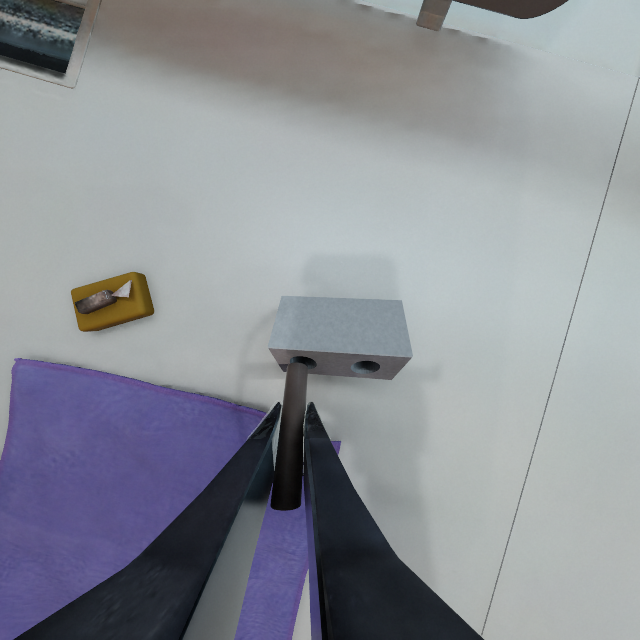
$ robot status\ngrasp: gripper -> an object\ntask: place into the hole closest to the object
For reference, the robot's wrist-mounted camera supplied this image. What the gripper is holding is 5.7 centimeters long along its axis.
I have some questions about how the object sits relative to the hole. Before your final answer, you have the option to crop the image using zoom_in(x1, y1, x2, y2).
zoom_in(190, 280, 370, 460)
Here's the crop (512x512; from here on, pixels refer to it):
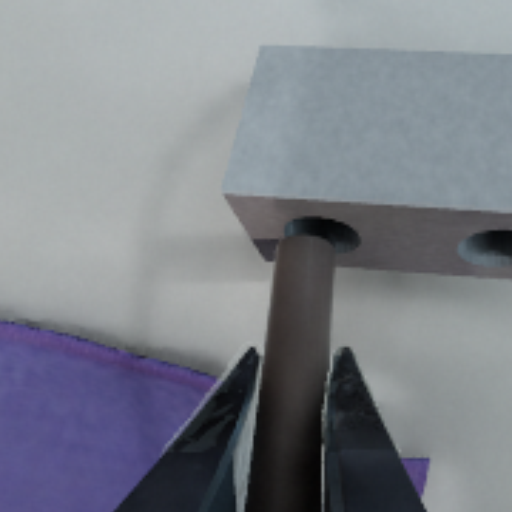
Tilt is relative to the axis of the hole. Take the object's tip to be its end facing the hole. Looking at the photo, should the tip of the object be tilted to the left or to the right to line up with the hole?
To the right.
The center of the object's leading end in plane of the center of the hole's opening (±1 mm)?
yes
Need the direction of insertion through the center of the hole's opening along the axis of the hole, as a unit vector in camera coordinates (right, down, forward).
[0.09, -0.82, 0.56]
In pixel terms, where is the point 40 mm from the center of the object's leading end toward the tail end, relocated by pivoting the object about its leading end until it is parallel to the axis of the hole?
(266, 488)
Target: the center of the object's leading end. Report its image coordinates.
(306, 249)
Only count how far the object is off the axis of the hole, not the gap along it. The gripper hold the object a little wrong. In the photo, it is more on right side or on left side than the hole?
Left side
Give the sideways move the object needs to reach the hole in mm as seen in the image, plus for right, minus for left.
+3 mm
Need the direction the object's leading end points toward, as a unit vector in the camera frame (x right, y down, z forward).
[0.01, -0.81, 0.59]
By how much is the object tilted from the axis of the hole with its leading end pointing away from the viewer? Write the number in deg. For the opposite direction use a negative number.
2.9
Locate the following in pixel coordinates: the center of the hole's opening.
(322, 237)
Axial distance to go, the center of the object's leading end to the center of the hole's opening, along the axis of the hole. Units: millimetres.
1 mm
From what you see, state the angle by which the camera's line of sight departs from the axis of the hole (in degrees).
69.7 degrees
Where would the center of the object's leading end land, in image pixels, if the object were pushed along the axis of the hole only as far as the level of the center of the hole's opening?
(306, 245)
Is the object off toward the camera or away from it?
away
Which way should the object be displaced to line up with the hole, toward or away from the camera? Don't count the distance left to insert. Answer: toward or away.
toward
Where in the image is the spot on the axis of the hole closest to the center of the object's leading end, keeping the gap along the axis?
(321, 240)
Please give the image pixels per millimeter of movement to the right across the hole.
5.1
